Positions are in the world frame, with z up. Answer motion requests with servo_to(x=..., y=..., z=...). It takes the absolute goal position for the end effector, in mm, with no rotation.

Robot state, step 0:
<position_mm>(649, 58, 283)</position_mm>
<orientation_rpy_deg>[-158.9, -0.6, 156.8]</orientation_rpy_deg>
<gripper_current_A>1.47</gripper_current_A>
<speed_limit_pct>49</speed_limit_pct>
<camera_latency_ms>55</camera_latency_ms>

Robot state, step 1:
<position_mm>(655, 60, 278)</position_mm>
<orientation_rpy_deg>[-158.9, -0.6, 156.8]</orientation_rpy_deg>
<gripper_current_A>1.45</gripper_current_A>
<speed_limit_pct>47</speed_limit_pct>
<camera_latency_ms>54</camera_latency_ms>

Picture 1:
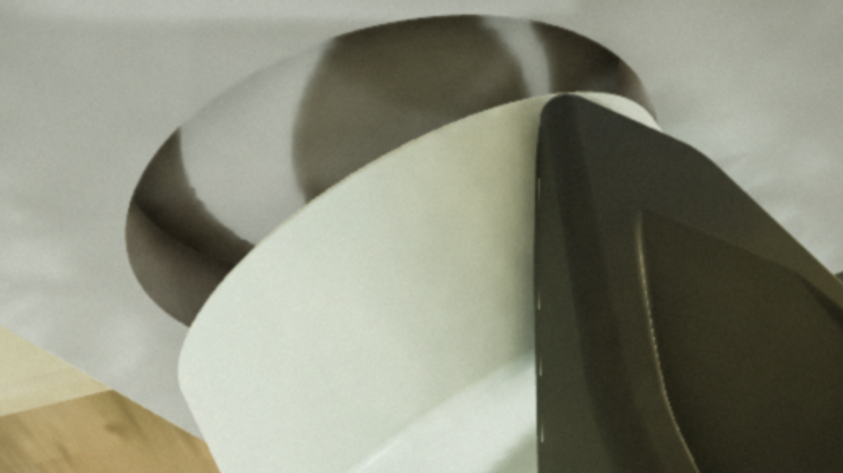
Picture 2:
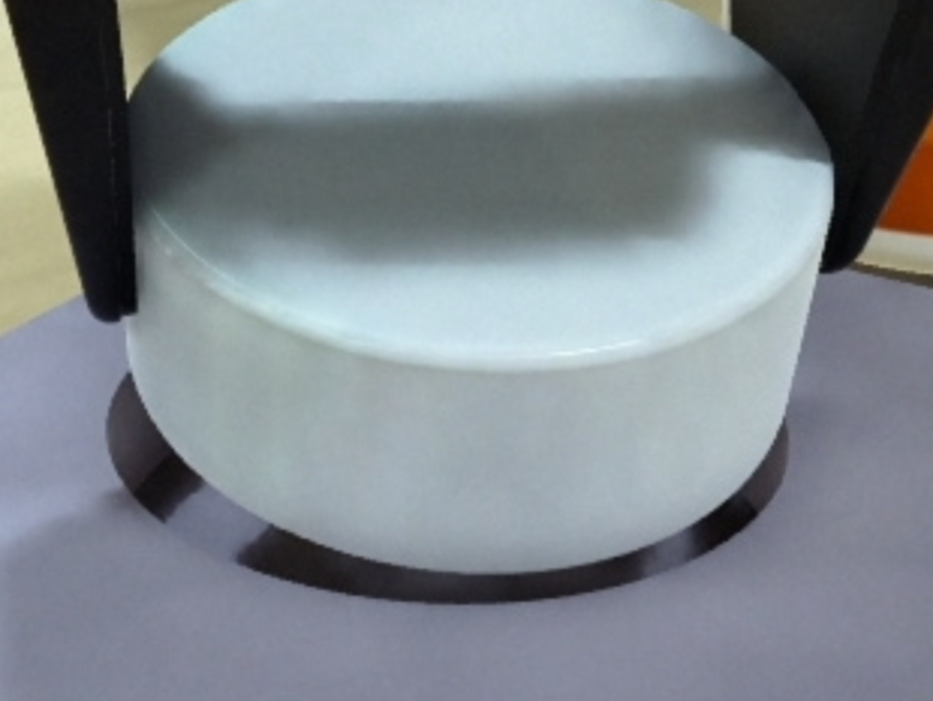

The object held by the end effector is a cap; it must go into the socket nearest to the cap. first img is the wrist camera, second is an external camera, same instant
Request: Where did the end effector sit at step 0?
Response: (649, 58, 283)
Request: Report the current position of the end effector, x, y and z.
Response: (655, 60, 278)
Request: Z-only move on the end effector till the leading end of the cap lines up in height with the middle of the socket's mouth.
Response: servo_to(x=655, y=60, z=271)
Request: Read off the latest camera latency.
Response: 54 ms
